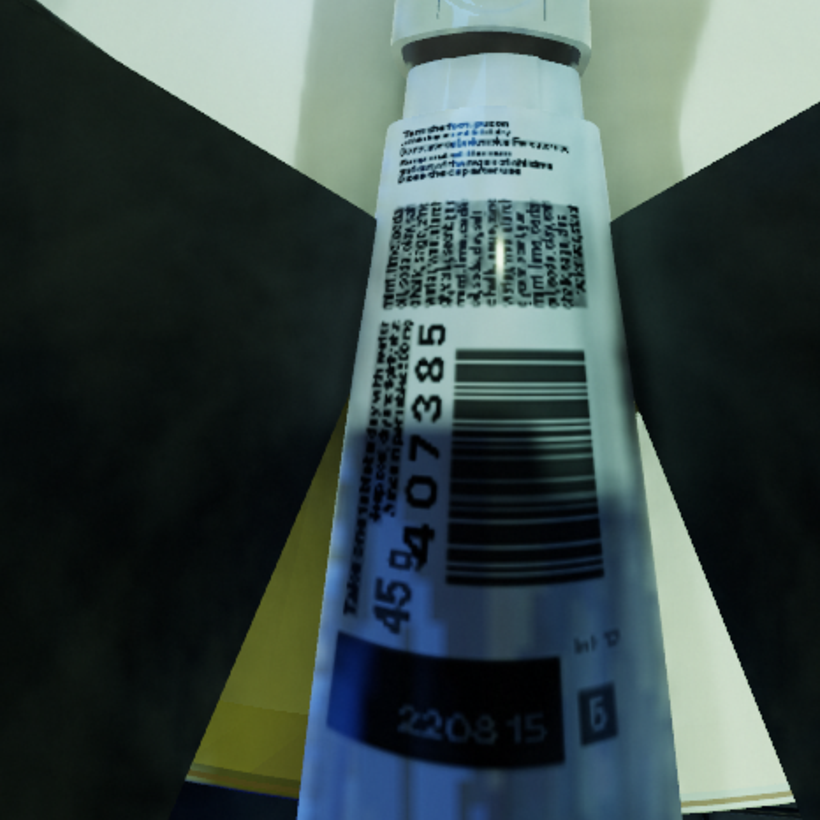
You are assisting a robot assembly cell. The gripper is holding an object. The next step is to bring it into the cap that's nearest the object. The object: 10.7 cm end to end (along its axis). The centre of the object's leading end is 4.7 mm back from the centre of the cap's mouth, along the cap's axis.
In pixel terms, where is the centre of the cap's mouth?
[491, 64]

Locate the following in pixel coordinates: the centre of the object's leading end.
[493, 89]

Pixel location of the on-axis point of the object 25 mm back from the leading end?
[493, 185]

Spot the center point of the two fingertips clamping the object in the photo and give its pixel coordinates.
[487, 250]

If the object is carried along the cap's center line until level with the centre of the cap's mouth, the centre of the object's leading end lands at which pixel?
[493, 71]

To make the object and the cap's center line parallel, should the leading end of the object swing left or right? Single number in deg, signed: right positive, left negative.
0.9

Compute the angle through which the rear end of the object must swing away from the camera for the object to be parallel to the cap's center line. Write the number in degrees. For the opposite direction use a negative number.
10.5

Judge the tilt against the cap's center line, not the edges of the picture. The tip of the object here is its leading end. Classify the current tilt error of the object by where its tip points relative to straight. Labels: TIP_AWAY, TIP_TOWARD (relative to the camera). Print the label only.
TIP_AWAY

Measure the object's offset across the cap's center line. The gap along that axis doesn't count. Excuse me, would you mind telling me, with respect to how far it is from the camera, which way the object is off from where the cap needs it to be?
Too far from the camera

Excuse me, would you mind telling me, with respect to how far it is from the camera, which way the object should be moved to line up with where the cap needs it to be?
Nearer the camera
